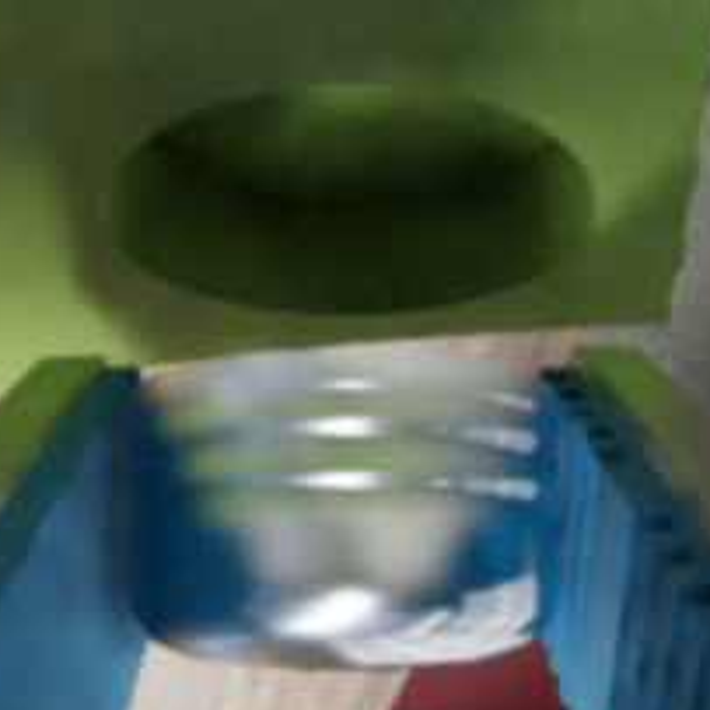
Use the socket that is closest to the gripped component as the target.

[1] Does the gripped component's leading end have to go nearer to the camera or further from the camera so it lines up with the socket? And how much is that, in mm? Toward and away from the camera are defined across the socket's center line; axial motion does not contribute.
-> nearer, 5.6 mm
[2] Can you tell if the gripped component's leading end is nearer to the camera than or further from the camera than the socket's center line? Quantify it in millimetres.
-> further, 5.6 mm
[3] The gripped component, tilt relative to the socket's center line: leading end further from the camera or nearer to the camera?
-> nearer
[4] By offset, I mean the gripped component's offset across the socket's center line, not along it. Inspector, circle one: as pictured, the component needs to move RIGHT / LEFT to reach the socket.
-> Right
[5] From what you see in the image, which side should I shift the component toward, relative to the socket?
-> The right
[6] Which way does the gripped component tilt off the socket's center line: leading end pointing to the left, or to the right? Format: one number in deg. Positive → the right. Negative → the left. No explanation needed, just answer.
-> 1
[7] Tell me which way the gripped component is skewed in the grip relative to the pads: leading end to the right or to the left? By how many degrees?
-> right, 1°
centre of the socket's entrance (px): (349, 224)
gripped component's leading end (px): (343, 399)
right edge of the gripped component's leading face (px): (553, 401)
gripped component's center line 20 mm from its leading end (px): (344, 652)
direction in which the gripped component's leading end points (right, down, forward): [0.00, -1.00, 0.01]
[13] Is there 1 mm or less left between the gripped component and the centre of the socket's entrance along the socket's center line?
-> no
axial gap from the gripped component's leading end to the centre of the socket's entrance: 12.7 mm
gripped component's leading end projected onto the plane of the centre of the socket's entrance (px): (342, 255)
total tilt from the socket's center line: 6°
